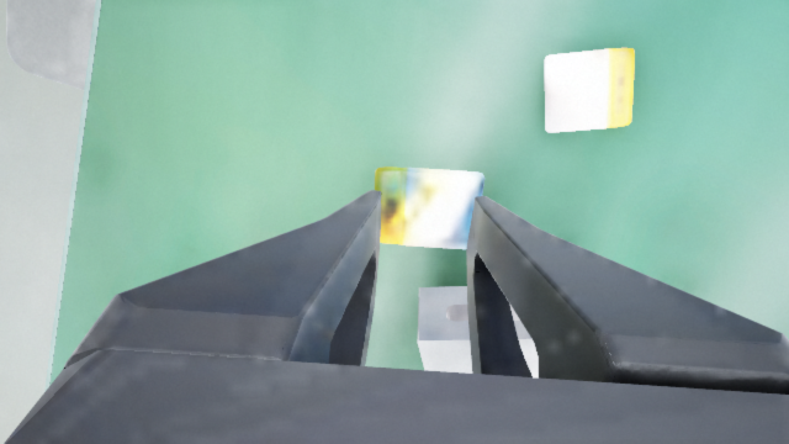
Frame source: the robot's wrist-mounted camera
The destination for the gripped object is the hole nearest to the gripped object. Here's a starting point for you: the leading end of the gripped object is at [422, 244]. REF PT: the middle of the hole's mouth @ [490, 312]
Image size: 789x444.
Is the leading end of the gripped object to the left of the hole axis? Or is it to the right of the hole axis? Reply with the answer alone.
left

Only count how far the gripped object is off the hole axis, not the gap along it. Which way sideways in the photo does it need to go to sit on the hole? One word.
right

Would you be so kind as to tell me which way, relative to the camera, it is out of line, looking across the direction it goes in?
Away from the camera

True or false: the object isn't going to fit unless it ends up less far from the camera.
True

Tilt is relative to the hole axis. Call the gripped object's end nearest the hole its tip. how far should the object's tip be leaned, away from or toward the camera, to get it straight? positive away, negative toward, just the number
+11°

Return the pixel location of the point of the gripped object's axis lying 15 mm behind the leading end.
[427, 195]

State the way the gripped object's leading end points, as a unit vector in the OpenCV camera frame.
[-0.03, 0.75, 0.66]

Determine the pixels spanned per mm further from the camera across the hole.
3.2

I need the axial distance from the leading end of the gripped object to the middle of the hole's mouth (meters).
0.0337

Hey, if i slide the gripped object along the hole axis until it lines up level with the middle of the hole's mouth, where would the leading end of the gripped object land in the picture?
[435, 310]

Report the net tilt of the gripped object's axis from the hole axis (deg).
15
